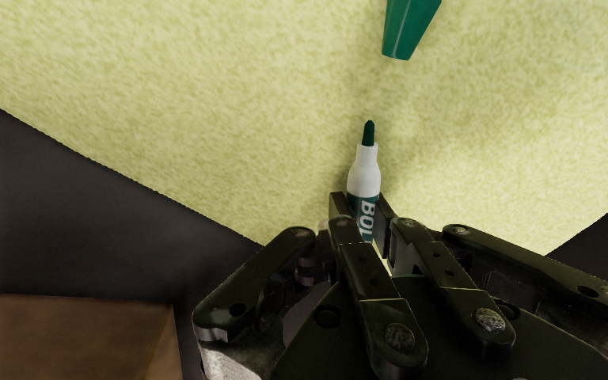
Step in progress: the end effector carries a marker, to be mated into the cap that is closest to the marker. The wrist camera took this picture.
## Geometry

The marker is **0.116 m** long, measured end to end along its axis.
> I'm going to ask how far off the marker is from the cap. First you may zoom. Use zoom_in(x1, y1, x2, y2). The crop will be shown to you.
zoom_in(290, 0, 480, 190)
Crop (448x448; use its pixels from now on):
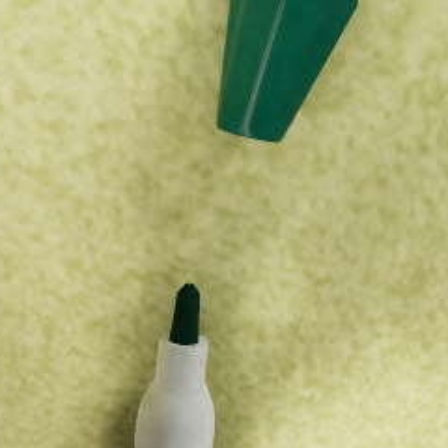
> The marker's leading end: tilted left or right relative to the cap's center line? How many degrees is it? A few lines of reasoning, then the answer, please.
Leading end at (189,283)
30 mm back along its center line: (175,417)
If it were straight, that would be at (149,411)
The difference has a component of 26.7 px right
At about 4.52 px/mm, that's 26.7 / 4.52 = 5.9 mm
Its rear end leans asin(5.9 / 30) = 11° that way, so its leading end points left
So: 11 deg left
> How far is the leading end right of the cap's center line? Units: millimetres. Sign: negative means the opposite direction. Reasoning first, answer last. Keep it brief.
Leading end at (189,283), cap at (247,134)
Gap along the axis ≈ 28.5 mm
Pushed straight in, it lands at (236,133)
Its miss has a component of 11.1 px left
Scale that way ≈ 5.56 px/mm
Offset = 11.1 / 5.56 = 2.0 mm
So: -2.0
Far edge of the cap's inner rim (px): (248,132)
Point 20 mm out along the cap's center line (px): (213,242)
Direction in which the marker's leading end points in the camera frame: [0.00, -0.88, -0.47]
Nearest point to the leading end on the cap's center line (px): (200,283)
